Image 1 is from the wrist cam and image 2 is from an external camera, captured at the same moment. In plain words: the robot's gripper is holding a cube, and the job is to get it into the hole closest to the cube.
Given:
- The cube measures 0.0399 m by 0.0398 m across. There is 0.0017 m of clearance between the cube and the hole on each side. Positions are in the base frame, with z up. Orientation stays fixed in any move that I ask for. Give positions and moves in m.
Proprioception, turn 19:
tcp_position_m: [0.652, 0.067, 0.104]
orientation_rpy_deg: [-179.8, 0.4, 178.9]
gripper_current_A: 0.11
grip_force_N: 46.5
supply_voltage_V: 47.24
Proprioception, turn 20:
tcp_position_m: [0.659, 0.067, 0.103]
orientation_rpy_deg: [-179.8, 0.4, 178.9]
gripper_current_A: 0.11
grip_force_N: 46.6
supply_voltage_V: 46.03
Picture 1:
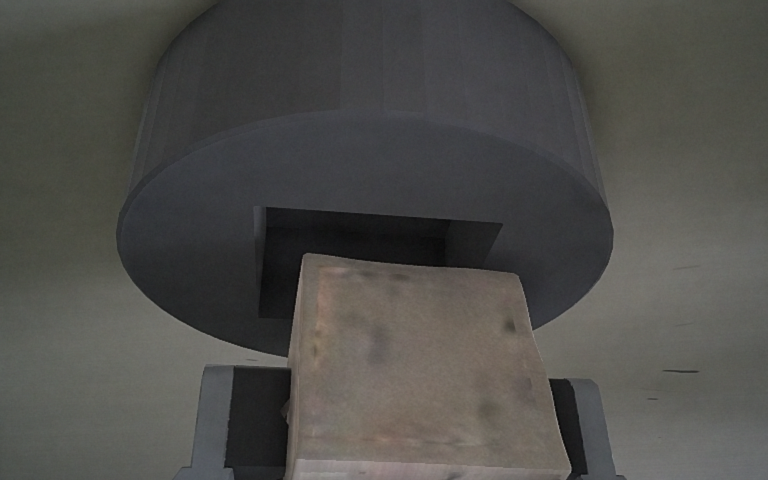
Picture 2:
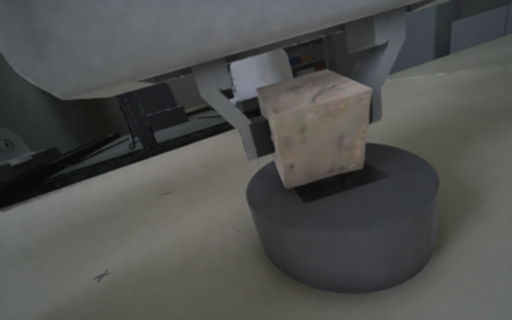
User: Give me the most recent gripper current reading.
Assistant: 0.11 A

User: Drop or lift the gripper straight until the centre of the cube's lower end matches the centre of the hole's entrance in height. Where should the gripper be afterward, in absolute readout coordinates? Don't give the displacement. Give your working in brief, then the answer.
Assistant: Now at [0.659, 0.067, 0.103]
Move by [0.000, 0.000, -0.009]
x: 0.659 + 0.000 = 0.659
y: 0.067 + 0.000 = 0.067
z: 0.103 - 0.009 = 0.094
Answer: [0.659, 0.067, 0.094]

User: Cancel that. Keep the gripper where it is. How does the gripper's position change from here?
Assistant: [0.000, 0.000, 0.000]
